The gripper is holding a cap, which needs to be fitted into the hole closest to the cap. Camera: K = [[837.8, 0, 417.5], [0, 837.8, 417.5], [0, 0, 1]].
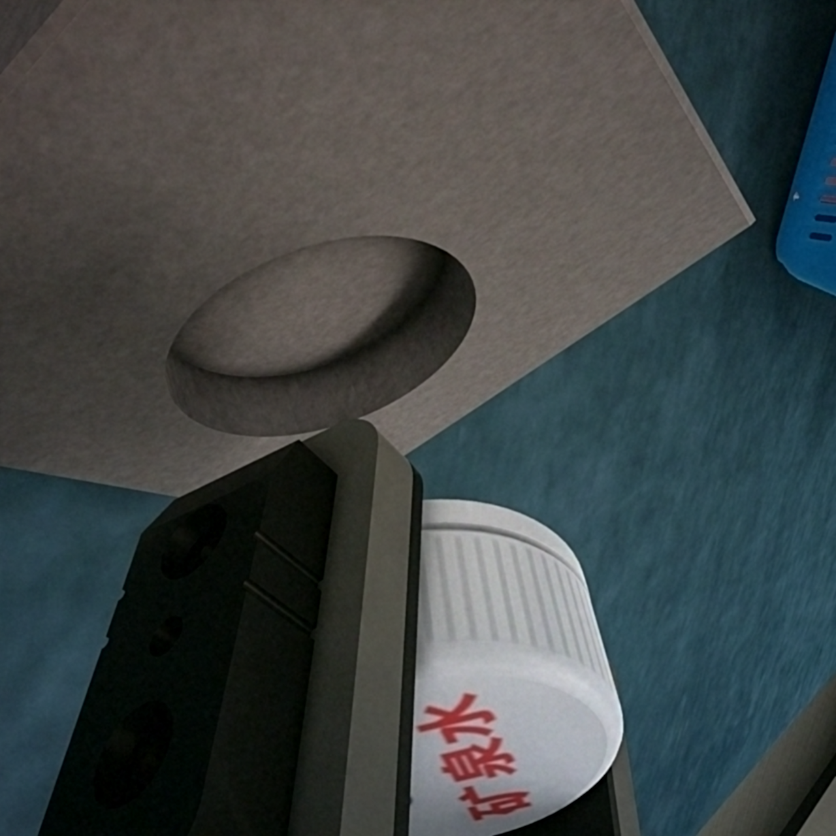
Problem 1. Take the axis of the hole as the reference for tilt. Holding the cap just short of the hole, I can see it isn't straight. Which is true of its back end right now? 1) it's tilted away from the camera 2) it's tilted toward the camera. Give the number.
2

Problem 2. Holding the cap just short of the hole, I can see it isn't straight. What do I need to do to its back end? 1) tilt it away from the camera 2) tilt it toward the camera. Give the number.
1

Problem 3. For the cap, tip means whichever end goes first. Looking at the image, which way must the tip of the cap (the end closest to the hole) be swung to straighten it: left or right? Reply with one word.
left

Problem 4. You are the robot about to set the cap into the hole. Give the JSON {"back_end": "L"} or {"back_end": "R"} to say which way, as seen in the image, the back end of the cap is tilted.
{"back_end": "L"}

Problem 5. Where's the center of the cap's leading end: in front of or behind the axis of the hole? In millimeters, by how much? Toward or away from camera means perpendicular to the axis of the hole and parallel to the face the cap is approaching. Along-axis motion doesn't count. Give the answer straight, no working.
0.3 mm in front
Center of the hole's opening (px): (328, 349)
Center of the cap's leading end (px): (425, 610)
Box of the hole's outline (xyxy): [166, 235, 475, 436]
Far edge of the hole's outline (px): (354, 420)
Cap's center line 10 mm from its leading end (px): (435, 697)
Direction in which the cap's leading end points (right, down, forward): [-0.09, -0.64, 0.76]

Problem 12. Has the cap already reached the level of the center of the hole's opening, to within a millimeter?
No
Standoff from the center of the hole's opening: 34.2 mm
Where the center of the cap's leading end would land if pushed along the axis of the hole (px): (328, 348)
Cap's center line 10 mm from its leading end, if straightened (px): (460, 706)
